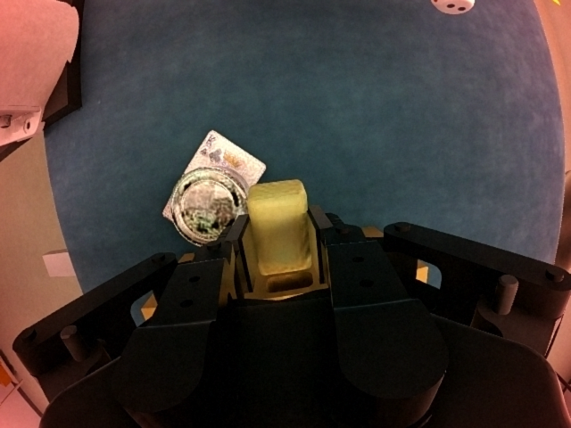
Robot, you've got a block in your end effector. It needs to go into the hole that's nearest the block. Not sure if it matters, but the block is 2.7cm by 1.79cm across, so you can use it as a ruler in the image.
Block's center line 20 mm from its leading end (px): (281, 231)
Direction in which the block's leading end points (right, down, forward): [0.12, 0.91, 0.39]
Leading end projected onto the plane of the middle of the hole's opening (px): (290, 292)

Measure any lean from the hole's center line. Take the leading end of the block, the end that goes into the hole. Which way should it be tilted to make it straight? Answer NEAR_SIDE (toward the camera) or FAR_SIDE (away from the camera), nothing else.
NEAR_SIDE

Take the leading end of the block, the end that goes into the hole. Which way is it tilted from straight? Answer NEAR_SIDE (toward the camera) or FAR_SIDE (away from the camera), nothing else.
FAR_SIDE
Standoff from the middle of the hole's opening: 16.0 mm

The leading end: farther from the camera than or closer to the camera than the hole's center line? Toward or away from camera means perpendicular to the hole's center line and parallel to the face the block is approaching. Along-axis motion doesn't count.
Closer
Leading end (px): (286, 266)
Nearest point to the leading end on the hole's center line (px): (285, 257)

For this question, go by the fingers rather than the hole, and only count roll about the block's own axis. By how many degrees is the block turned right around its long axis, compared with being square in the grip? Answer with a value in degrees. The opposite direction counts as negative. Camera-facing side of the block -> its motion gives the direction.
1.2
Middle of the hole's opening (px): (289, 281)
